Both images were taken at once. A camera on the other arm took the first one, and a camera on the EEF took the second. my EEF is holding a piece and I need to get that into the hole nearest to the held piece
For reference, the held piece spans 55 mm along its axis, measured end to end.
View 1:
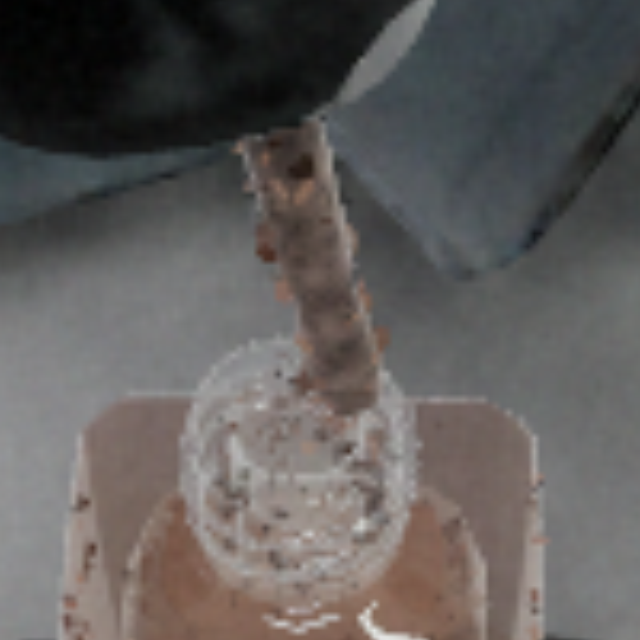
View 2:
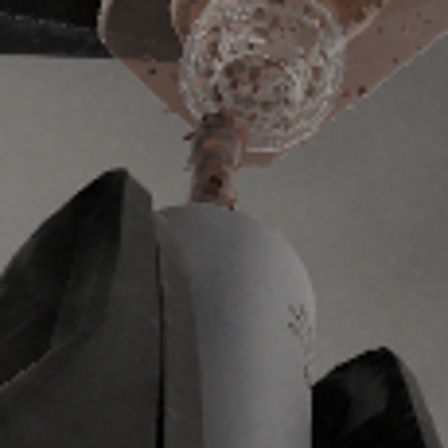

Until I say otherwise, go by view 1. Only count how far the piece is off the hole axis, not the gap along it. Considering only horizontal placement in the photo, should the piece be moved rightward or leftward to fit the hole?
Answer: It should be moved leftward.
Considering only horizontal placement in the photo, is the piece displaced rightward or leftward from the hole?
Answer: It's displaced rightward.
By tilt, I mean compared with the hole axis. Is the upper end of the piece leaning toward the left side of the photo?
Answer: Yes
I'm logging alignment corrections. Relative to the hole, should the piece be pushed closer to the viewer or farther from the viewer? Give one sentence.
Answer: It should be pushed farther from the viewer.
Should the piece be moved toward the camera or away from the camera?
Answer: away from the camera
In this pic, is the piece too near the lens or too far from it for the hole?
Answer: Too near
